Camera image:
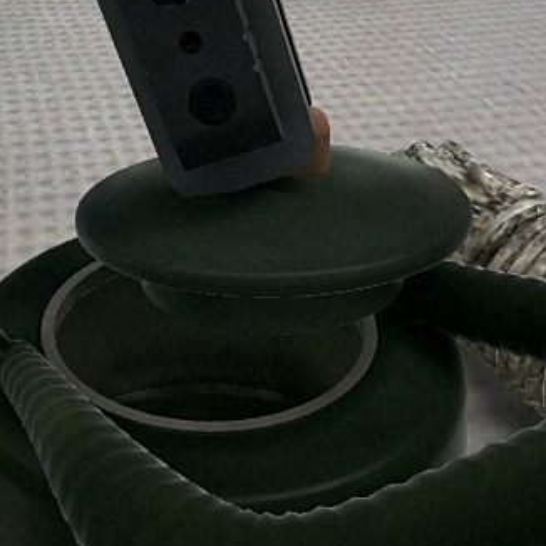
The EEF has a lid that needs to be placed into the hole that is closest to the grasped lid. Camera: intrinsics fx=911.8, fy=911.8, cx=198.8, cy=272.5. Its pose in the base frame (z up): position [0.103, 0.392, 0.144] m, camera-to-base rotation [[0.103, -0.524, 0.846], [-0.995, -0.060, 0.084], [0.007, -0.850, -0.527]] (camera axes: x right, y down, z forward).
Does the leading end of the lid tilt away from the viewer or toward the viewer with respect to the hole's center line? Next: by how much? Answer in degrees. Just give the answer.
7.5° toward
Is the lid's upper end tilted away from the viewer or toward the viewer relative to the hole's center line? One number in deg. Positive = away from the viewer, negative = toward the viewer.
7.5
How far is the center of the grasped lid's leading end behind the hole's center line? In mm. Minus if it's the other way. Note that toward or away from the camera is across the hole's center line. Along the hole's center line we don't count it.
-2
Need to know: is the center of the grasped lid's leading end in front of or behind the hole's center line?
in front
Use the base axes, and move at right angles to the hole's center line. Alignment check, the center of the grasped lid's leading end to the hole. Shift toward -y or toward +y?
+y
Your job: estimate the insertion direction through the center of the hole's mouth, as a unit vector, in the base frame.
[0.00, 0.00, -1.00]
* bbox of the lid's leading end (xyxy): [141, 227, 403, 335]
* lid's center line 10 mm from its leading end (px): (270, 216)
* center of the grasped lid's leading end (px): (271, 274)
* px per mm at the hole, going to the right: 5.9
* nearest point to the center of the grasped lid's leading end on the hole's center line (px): (209, 267)
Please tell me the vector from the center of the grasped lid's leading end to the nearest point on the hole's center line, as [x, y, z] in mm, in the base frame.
[1.1, 10.1, 0.0]
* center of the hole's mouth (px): (209, 318)
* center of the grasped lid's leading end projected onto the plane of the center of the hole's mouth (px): (268, 326)
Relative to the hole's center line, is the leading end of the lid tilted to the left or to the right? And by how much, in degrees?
3.1° right
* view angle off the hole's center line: 55.3°
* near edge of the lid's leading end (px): (272, 336)
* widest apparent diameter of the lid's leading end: 262 px
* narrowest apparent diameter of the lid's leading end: 108 px
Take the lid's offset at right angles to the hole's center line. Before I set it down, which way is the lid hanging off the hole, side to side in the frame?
Right
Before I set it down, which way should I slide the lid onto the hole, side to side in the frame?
Left
